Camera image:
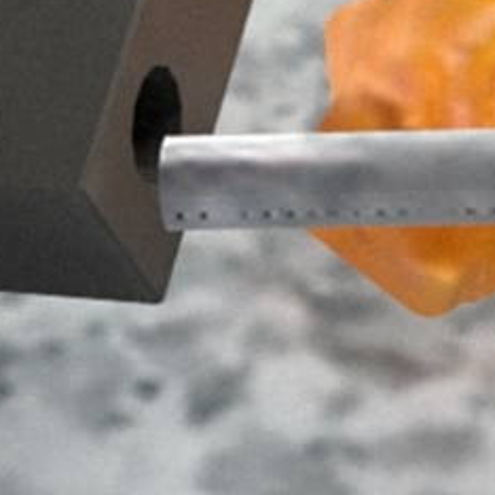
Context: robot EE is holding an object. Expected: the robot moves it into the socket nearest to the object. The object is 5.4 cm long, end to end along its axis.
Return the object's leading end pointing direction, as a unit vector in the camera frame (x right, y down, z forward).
[-0.99, 0.03, 0.12]
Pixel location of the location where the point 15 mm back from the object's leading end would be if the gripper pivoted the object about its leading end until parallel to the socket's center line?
[337, 195]
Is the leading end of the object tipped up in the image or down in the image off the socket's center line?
Down
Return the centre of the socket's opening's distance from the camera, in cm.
30.3 cm
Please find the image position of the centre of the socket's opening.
[157, 124]
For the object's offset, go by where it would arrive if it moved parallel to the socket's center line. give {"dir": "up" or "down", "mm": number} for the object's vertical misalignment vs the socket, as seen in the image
{"dir": "down", "mm": 5}
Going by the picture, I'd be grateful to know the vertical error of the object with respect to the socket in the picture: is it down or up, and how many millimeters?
Down, 5 mm
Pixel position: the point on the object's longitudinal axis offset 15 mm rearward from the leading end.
[348, 179]
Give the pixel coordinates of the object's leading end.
[169, 183]
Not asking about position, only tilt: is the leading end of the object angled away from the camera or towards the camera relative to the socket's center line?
Towards
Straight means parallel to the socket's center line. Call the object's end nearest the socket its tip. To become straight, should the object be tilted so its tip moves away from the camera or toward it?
It should be tilted so its tip moves away from the camera.
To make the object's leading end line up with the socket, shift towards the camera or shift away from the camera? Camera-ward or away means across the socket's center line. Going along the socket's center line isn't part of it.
Away
